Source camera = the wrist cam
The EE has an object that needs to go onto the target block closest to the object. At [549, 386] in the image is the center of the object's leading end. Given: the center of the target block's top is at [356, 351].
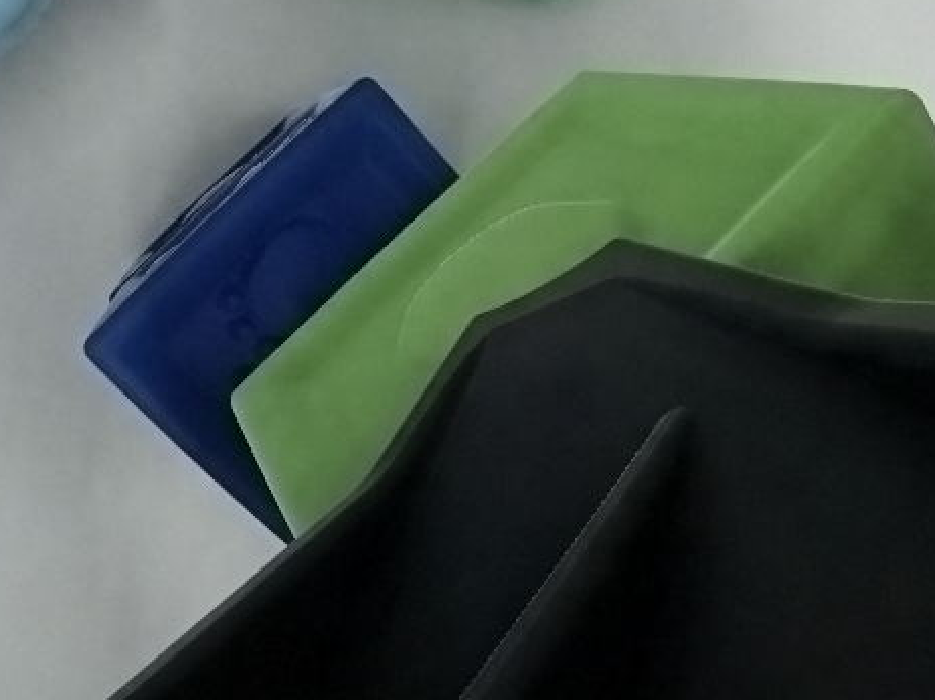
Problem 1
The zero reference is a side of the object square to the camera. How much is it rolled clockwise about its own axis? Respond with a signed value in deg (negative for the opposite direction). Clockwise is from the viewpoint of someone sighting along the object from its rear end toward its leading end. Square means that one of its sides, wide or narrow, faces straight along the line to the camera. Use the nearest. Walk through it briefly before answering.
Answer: Across its leading end, its midline runs from [384, 548] to [705, 231]
Square to the camera, that would run from [421, 574] to [676, 199]
So it's rolled about 13° clockwise
Final answer: +13

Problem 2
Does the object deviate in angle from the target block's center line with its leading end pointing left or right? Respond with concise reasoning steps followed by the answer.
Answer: Leading end at [549, 386]
10 mm back along its center line: [587, 412]
If it were straight, that would be at [577, 407]
The difference has a component of 10.3 px right
At about 8.6 px/mm, that's 10.3 / 8.6 = 1.2 mm
Its rear end leans asin(1.2 / 10) = 7° that way, so its leading end points left
Final answer: left

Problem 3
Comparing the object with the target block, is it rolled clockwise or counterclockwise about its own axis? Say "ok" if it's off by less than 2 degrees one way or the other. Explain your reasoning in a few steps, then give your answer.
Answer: Across its leading end, its midline runs from [384, 548] to [705, 231]
Matched to the target block, that would run from [387, 551] to [702, 228]
So it's rolled about 1° clockwise
Final answer: ok

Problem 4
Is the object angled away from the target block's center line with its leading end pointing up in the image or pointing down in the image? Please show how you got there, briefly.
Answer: Leading end at [549, 386]
10 mm back along its center line: [587, 412]
If it were straight, that would be at [577, 407]
The difference has a component of 6.8 px down in the image
At about 8.75 px/mm, that's 6.8 / 8.75 = 0.8 mm
Its rear end leans asin(0.8 / 10) = 5° that way, so its leading end points up in the image
Final answer: up
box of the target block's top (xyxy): [76, 68, 617, 609]
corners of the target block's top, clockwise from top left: [76, 350], [369, 68], [617, 349], [354, 609]
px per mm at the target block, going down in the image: 7.2
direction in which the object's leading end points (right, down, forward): [-0.48, -0.18, 0.86]

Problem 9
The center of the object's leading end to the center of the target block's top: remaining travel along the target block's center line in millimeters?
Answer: Unclear from nearly end-on: roughly 14 to 29 mm. A side view would help.
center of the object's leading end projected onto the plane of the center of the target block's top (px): [495, 348]
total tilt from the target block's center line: 8 degrees
